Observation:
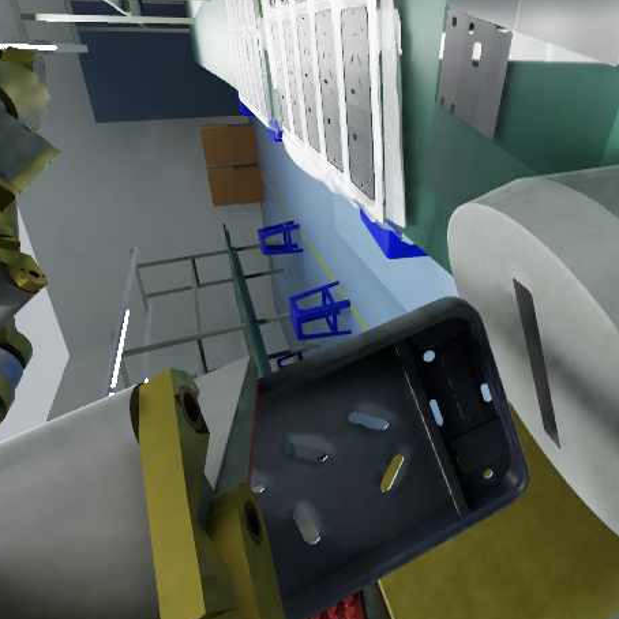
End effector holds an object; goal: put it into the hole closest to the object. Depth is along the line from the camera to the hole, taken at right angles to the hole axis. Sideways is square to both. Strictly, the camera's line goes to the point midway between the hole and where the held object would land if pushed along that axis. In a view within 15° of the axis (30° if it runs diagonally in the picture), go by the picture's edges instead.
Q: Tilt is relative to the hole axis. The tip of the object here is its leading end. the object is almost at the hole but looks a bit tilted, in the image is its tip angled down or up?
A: its tip is angled down.
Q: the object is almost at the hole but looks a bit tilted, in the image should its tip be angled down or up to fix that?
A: its tip should be angled up.
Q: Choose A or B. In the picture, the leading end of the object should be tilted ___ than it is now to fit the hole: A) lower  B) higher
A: B
